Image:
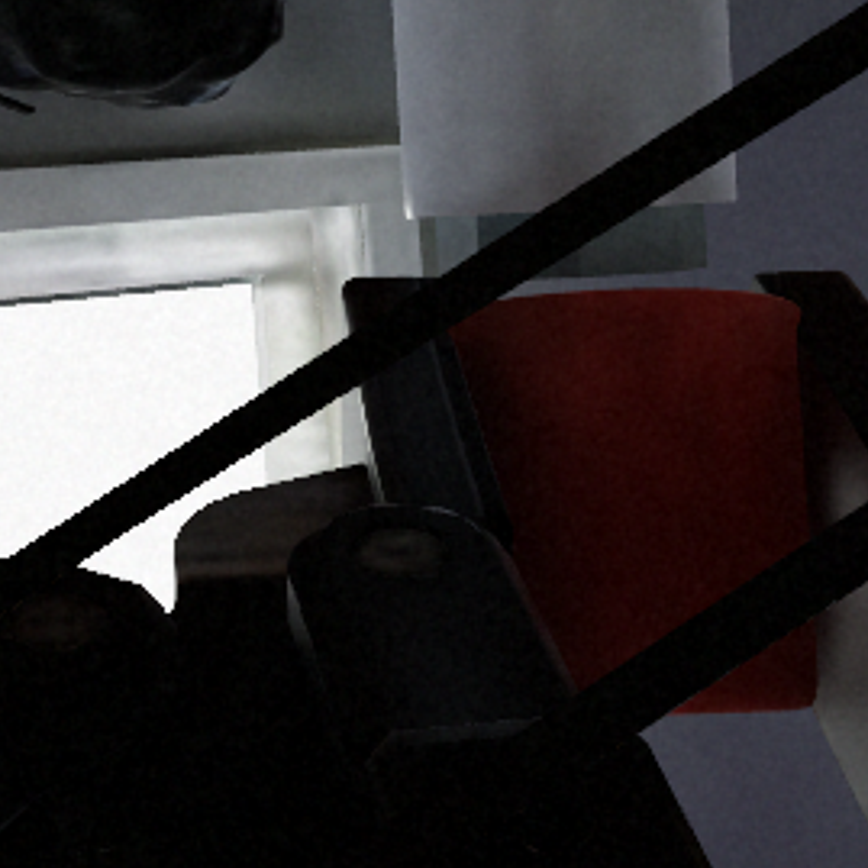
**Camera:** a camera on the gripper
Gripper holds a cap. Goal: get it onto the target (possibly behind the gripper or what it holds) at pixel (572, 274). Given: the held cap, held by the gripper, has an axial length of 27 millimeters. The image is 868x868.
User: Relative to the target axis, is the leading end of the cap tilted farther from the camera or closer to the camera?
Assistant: Farther
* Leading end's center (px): [603, 318]
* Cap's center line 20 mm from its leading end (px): [621, 613]
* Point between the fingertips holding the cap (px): [585, 404]
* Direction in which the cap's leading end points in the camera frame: [-0.02, -0.98, 0.20]
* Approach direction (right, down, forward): [-0.05, -1.00, 0.01]
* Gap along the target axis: 3.0 mm
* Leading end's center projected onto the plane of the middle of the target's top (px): [601, 275]
